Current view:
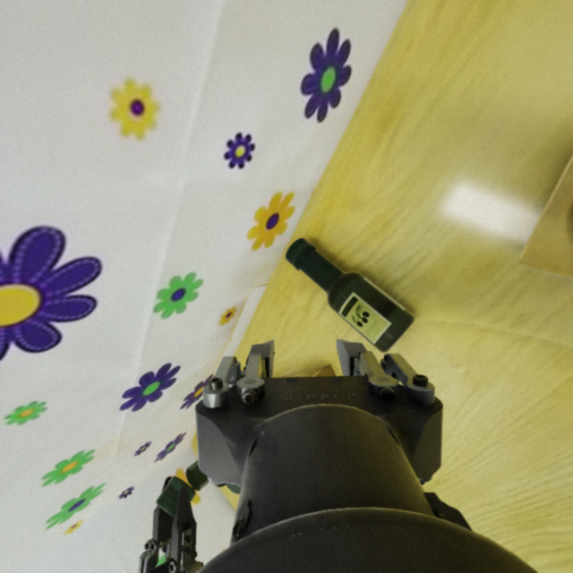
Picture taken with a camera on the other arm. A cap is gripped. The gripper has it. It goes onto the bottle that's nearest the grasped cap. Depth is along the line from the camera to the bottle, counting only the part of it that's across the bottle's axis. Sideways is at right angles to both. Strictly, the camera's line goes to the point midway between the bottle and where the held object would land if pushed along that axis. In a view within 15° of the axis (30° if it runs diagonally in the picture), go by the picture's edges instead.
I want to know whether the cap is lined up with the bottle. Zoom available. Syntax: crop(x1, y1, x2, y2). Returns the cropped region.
crop(150, 450, 250, 550)
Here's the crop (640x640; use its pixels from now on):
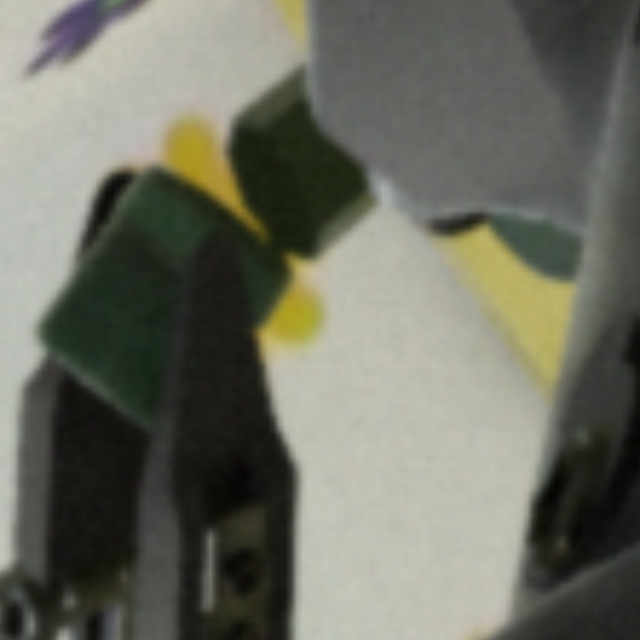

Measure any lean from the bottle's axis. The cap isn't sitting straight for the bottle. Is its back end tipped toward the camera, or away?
Away

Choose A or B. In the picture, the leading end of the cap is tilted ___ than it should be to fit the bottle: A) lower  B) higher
B

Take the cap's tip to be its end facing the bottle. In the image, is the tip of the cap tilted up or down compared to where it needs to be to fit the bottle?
up

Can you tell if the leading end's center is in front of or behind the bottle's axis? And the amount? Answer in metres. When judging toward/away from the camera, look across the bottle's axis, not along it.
Hard to tell from this view: somewhere between 0.0020 m behind and 0.0120 m behind. A closer look or another angle would help.

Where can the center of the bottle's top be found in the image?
[271, 189]

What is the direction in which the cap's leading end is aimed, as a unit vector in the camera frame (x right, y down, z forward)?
[0.48, -0.63, 0.61]

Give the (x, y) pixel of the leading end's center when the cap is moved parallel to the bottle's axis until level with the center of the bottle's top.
[259, 185]
